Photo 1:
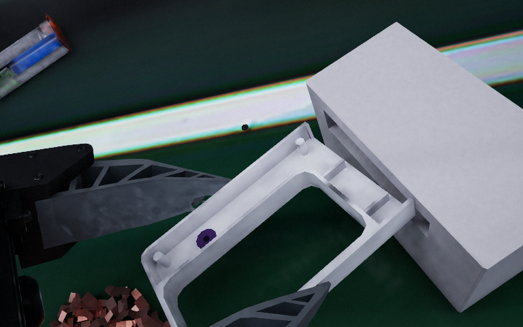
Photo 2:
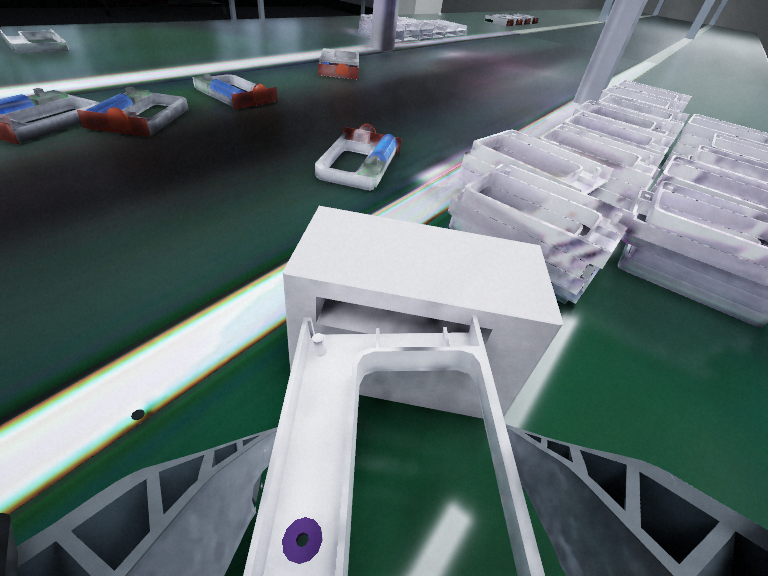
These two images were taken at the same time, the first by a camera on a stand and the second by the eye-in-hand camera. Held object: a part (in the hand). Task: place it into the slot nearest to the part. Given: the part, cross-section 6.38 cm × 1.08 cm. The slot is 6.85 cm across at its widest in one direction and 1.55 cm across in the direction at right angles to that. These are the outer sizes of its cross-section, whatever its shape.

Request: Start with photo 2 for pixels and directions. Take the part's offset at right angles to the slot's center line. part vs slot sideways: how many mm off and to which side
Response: 4.2 mm, left
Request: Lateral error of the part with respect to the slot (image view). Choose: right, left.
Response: Left
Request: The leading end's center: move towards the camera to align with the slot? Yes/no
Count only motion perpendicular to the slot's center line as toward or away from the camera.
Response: No
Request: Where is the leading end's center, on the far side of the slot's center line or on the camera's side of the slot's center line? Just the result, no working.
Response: Camera's side
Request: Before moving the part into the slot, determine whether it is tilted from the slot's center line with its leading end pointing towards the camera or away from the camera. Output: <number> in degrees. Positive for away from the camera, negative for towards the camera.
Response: 1
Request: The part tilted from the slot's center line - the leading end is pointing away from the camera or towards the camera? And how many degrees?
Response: Away, 1°
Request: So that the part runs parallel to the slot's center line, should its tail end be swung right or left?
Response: Left
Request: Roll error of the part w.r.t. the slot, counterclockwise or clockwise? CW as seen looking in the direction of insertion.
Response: Counterclockwise
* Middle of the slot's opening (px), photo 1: (371, 168)
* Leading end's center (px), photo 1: (354, 163)
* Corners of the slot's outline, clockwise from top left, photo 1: (323, 109), (429, 223), (427, 238), (328, 129)
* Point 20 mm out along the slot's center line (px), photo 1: (331, 194)
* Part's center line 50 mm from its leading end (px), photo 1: (262, 240)
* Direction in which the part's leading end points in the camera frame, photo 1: [0.77, -0.62, 0.13]
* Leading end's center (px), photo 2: (389, 326)
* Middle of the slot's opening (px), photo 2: (400, 326)
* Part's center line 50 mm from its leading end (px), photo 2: (391, 457)
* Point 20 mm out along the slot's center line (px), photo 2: (394, 367)
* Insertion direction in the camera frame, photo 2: [0.14, -0.65, 0.75]
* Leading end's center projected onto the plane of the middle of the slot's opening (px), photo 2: (391, 317)
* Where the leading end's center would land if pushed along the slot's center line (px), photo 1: (364, 156)
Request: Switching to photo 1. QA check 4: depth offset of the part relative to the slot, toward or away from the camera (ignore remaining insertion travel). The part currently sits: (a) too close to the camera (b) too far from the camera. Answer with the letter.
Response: a
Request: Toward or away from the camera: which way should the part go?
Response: Away from the camera
